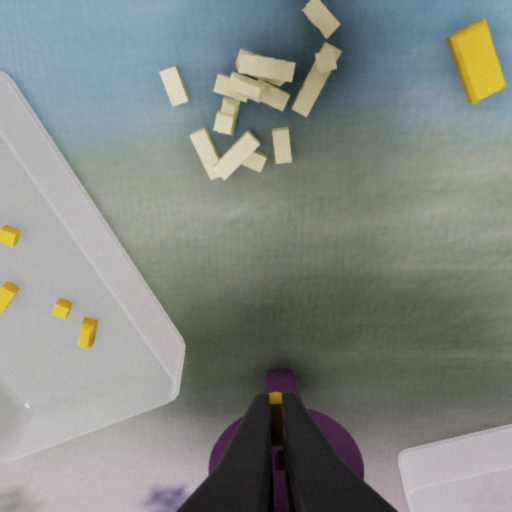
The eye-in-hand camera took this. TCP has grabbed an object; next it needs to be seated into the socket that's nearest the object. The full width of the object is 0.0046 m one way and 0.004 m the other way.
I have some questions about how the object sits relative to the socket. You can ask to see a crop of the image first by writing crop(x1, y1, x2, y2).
crop(170, 342, 340, 512)
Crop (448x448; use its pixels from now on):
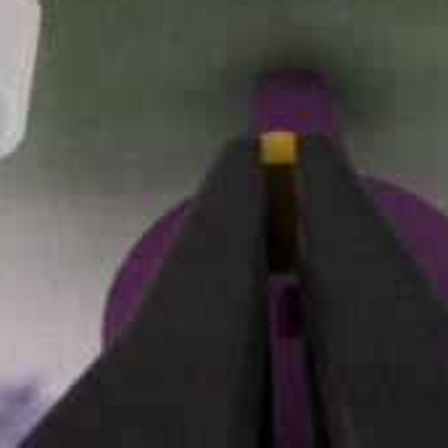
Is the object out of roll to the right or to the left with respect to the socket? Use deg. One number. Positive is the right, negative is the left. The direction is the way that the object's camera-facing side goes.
0
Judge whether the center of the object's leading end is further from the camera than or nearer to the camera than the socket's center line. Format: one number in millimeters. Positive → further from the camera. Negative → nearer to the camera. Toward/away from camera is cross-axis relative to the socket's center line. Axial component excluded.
-5
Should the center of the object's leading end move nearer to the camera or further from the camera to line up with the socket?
Further
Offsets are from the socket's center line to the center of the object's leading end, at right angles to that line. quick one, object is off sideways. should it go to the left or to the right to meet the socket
to the right
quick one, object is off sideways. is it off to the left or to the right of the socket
to the left
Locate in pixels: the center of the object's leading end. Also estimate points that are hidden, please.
(282, 252)
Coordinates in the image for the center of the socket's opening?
(304, 310)
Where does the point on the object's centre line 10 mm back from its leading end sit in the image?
(278, 163)
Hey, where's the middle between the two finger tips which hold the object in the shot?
(279, 191)
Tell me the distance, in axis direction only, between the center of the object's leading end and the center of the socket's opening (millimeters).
13
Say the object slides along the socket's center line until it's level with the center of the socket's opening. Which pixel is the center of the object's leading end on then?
(286, 357)
